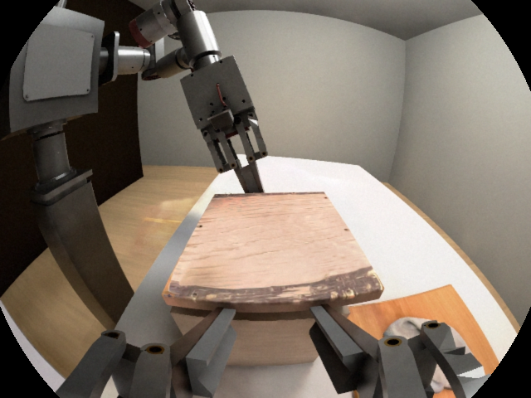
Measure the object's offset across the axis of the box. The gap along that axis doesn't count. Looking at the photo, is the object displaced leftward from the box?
No
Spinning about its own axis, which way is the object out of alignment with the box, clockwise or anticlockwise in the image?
It's out clockwise.
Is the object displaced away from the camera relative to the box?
No
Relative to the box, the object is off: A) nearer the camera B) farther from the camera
A
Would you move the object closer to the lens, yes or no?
No
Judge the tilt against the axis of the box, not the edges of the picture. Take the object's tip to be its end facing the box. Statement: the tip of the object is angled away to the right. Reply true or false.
true
